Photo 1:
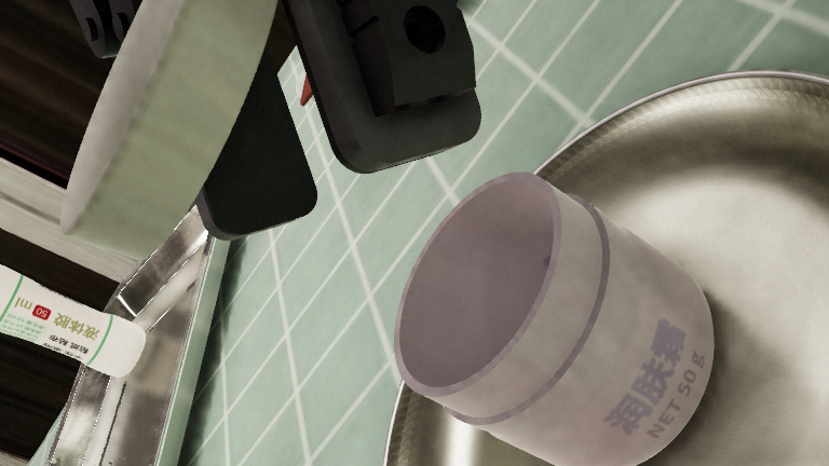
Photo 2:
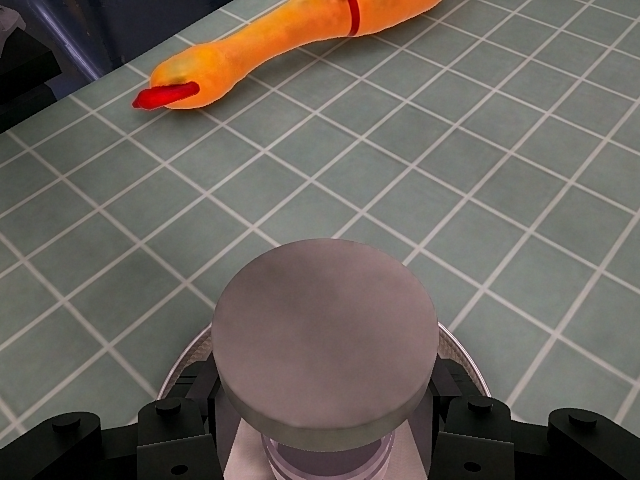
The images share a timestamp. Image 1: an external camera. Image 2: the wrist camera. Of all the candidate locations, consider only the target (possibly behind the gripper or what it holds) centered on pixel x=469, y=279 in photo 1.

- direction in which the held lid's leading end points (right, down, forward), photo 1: [0.81, 0.35, 0.46]
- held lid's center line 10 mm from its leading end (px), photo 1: x=138, y=72
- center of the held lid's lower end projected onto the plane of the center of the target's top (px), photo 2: x=328, y=423
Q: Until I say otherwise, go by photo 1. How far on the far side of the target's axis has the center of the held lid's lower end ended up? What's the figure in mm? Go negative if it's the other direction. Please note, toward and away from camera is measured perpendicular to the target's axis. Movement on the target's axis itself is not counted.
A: 2.1
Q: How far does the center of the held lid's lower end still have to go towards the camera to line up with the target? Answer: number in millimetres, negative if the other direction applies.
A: 2.1
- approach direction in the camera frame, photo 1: [0.78, 0.44, 0.44]
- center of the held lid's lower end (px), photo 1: x=200, y=100
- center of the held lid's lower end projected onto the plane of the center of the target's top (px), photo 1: x=474, y=258
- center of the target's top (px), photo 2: x=326, y=410
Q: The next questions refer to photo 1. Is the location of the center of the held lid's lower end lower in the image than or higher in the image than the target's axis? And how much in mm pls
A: higher, 3.9 mm
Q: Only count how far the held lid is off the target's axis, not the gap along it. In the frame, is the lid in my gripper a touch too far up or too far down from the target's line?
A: up
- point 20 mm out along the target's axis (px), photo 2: x=325, y=387
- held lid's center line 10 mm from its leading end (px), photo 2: x=324, y=322
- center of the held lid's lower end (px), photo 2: x=324, y=345
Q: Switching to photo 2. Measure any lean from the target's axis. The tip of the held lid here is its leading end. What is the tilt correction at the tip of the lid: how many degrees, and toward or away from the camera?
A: 6° away from the camera
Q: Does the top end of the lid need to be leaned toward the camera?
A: Yes
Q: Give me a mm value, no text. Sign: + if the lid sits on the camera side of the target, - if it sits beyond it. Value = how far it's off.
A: 4.4
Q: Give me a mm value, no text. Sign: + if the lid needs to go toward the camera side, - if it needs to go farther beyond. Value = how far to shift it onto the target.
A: -4.4
